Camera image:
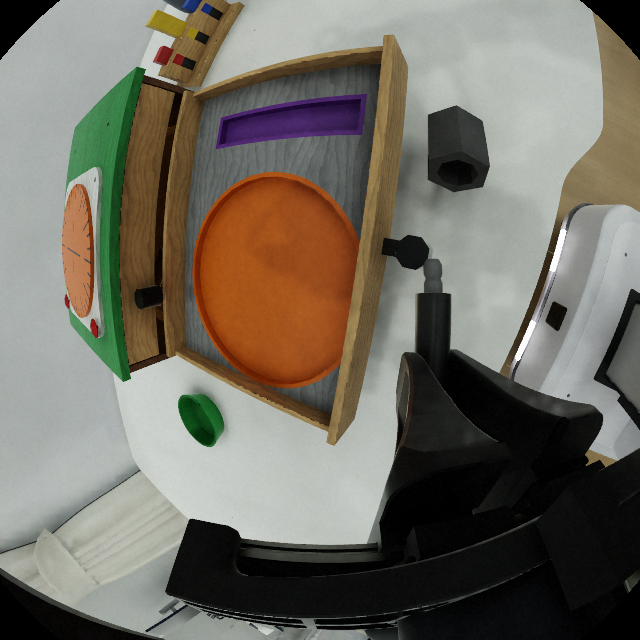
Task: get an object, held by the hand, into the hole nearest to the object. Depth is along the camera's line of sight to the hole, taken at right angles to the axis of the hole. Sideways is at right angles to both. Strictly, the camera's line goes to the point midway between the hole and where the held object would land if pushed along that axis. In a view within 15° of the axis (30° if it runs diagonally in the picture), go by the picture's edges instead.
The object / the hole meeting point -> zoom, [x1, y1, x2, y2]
[280, 80, 590, 390]
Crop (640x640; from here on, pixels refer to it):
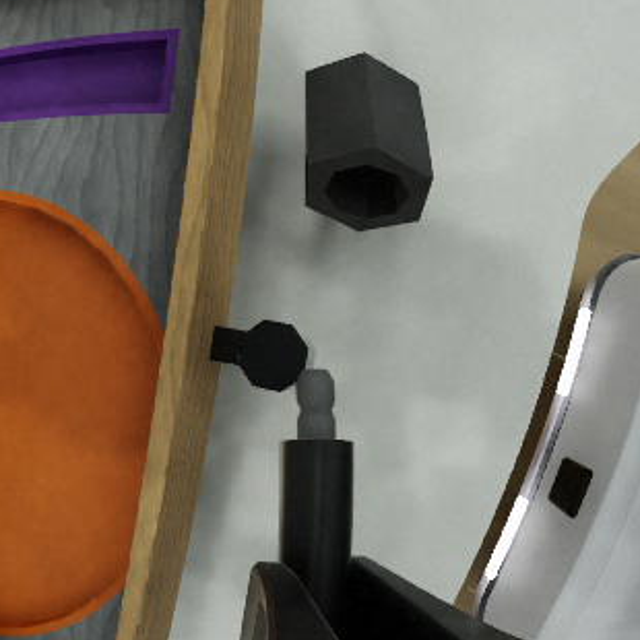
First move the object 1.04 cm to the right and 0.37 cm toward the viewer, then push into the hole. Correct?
No. Swing the object's rear end 6° to the left and 13° toward the viewer, pivoting on its leading end. Then make that move, and push it straight in.
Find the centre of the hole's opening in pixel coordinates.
(366, 193)
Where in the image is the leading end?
(314, 370)
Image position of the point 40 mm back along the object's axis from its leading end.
(313, 571)
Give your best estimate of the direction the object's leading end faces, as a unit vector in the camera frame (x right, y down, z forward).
[0.00, -1.00, -0.05]
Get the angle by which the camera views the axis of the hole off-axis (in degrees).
51°
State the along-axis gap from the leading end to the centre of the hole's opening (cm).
4.25 cm
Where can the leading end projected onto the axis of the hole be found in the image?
(367, 368)
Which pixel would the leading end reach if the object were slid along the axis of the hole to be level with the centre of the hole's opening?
(321, 200)
